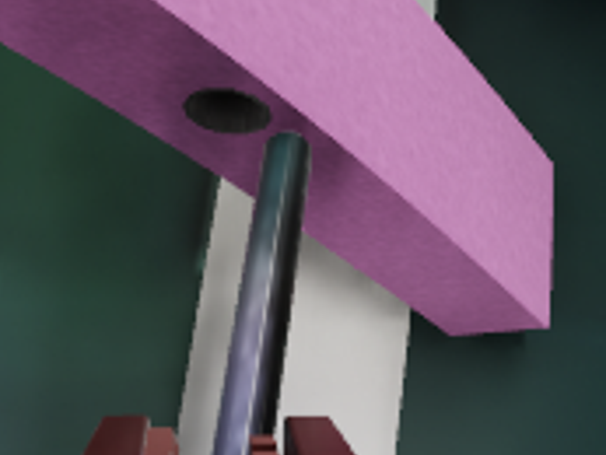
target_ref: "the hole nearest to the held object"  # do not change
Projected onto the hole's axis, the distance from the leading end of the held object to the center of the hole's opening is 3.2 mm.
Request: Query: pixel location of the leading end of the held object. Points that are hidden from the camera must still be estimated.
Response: (289, 142)

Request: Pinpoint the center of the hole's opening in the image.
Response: (227, 112)

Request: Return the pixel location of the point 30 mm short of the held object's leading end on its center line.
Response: (256, 359)

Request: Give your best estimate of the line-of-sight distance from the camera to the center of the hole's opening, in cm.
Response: 11.1 cm

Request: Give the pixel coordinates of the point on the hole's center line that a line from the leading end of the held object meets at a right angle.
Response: (223, 134)

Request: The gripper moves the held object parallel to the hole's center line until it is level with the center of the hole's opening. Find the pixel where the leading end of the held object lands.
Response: (292, 120)

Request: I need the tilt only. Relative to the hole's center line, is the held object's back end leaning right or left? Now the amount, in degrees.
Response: left, 1.3°

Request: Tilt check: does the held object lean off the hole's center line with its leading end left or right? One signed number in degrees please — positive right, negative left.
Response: 1.3

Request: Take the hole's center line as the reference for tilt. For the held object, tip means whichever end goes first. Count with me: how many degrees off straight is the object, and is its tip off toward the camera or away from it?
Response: 13.1 degrees, away from the camera.

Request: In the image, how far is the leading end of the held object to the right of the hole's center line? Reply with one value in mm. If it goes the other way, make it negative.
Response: 7.7

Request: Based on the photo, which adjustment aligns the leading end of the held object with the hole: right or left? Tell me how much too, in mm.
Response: left, 7.7 mm
